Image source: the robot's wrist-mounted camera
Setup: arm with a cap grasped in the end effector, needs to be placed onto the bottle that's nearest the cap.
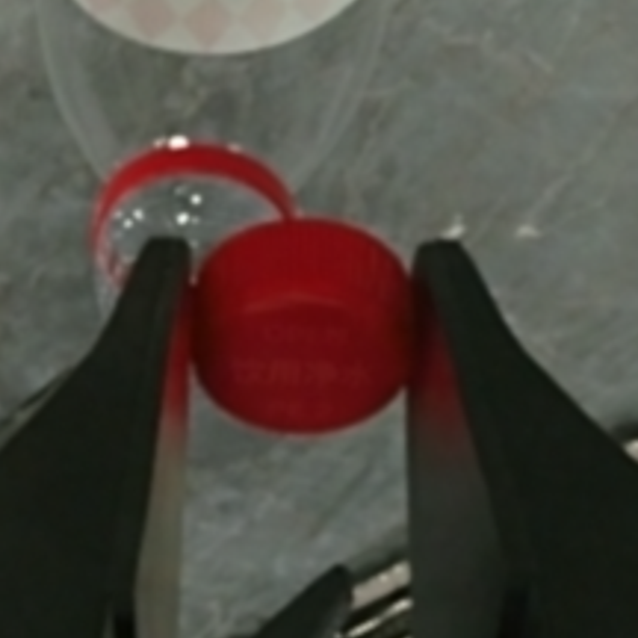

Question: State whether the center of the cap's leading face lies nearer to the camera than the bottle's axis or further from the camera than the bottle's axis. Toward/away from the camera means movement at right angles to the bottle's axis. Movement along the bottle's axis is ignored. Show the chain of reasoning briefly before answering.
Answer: Leading end at (302, 299), bottle at (191, 308)
Gap along the axis ≈ 1.1 mm
Pushed straight on, it lands at (302, 293)
Its miss has a component of 17.8 px nearer to the camera
Scale that way ≈ 5.39 px/mm
Offset = 17.8 / 5.39 = 3.3 mm
So: nearer

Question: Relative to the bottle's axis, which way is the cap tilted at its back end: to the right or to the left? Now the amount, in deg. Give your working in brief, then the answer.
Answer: Leading end at (302, 299)
10 mm back along its center line: (302, 356)
If it were straight, that would be at (303, 356)
The difference has a component of 0.8 px to the left
At about 8.02 px/mm, that's 0.8 / 8.02 = 0.1 mm
Its back end leans asin(0.1 / 10) = 1° that way, so its leading end points to the right
So: left, 1 degree

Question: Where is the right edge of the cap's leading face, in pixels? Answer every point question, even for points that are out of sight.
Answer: (412, 302)

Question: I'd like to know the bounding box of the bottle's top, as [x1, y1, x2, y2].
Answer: [100, 242, 281, 369]

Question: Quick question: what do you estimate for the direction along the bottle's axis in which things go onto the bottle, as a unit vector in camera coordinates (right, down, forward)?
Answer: [-0.04, -0.72, 0.69]
